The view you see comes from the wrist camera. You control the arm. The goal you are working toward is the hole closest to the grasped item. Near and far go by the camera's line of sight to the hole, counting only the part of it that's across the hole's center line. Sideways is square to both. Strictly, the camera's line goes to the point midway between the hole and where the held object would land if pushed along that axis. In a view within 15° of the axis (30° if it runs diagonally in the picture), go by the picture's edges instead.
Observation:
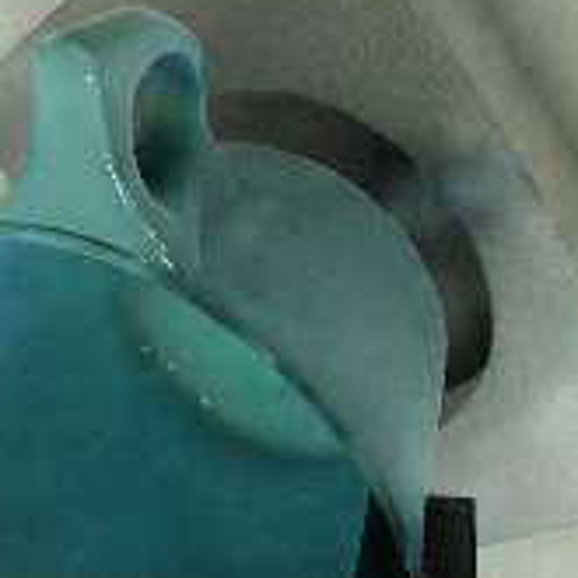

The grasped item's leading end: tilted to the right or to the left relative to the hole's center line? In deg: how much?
3.2° left

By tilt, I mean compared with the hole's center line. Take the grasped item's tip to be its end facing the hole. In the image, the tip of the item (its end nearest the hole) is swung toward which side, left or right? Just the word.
left

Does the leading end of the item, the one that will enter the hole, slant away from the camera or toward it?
away

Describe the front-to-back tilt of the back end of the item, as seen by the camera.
Leaning toward the camera

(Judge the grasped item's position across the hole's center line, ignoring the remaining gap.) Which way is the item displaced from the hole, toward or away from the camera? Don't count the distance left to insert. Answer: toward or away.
away
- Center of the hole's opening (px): (296, 283)
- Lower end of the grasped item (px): (275, 304)
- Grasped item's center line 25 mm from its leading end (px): (216, 379)
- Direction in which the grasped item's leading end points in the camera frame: [0.36, -0.51, 0.78]
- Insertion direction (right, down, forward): [0.43, -0.49, 0.76]
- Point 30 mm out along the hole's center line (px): (216, 370)
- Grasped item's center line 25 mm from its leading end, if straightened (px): (207, 377)
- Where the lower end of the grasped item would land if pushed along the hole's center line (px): (286, 292)
